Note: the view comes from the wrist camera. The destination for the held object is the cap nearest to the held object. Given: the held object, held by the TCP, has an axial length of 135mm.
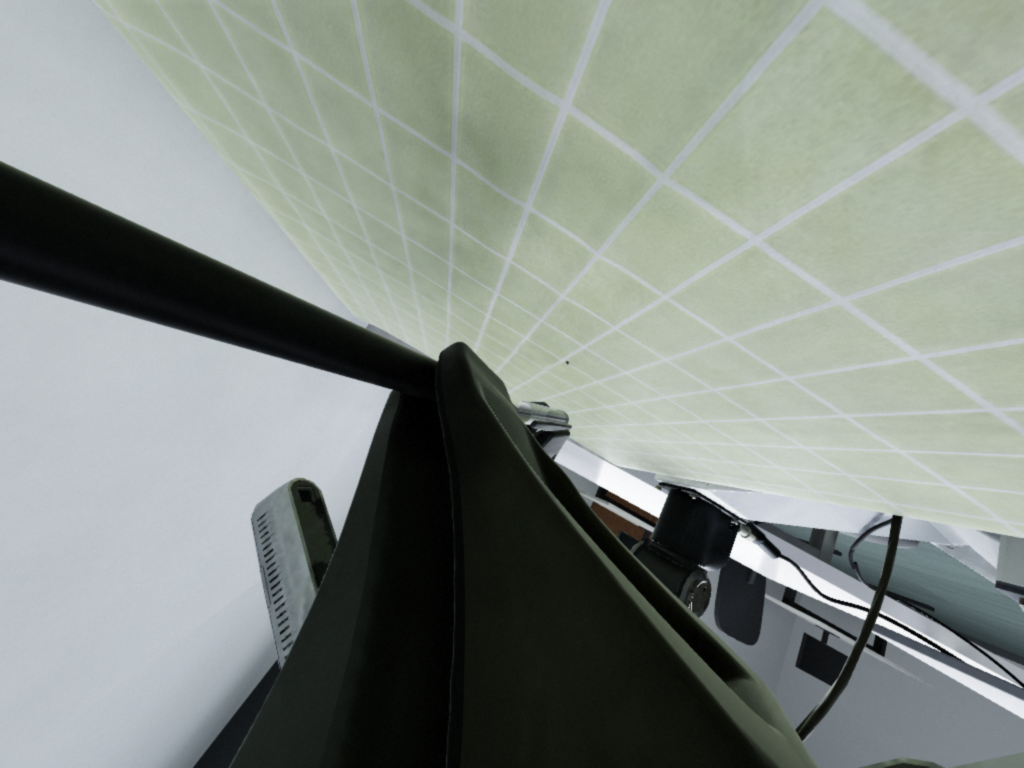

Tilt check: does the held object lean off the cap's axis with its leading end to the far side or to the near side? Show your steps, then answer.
If it were straight, the held object would be seen about 31° from end-on
It's seen about 21° from end-on
Its rear end leans 31 - 21 = 10° to the near side, so its leading end points to the far side
So: far side

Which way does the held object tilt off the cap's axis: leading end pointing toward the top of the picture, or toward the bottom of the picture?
down

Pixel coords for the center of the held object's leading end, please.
x=514, y=410

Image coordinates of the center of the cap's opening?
x=522, y=412

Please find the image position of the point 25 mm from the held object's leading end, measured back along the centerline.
x=489, y=401

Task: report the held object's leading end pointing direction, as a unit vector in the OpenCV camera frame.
[0.35, 0.20, 0.92]

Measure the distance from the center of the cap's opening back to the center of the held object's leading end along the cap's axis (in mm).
8.9

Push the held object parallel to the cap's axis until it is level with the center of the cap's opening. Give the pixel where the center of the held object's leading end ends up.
x=525, y=412
